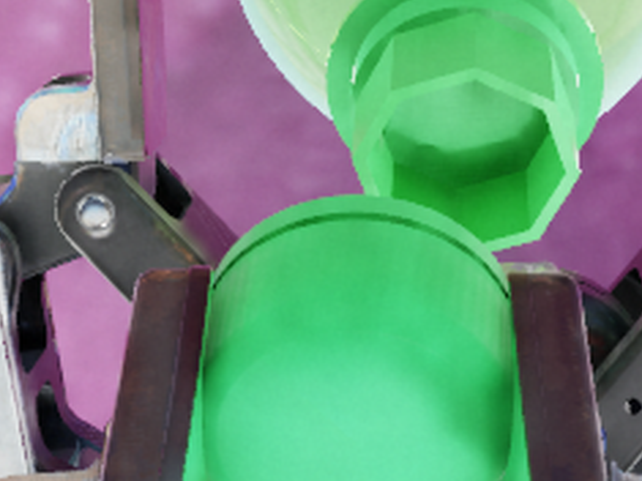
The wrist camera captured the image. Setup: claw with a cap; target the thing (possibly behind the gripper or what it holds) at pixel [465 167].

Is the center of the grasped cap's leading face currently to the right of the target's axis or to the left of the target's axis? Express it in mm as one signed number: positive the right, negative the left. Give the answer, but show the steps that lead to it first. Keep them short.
Leading end at (361, 323), target at (465, 167)
Gap along the axis ≈ 28.7 mm
Pushed straight on, it lands at (371, 161)
Its miss has a component of 94.3 px to the left
Scale that way ≈ 9.32 px/mm
Offset = 94.3 / 9.32 = 10.1 mm
=> -10.1
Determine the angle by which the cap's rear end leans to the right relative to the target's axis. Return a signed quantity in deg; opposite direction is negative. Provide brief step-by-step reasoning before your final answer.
Leading end at (361, 323)
10 mm back along its center line: (356, 392)
If it were straight, that would be at (356, 390)
The difference has a component of 0.2 px to the right
At about 11.09 px/mm, that's 0.2 / 11.09 = 0.0 mm
Its rear end leans asin(0.0 / 10) = 0° that way
=> 0
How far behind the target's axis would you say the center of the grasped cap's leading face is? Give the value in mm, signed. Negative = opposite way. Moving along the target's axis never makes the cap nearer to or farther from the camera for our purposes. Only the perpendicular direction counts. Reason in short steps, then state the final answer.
Leading end at (361, 323), target at (465, 167)
Gap along the axis ≈ 28.7 mm
Pushed straight on, it lands at (371, 161)
Its miss has a component of 3.3 px toward the viewer
Scale that way ≈ 7.9 px/mm
Offset = 3.3 / 7.9 = 0.4 mm
=> -0.4
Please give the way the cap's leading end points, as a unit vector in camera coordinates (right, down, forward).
[-0.02, -0.49, 0.87]
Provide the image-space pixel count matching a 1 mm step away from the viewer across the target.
7.9
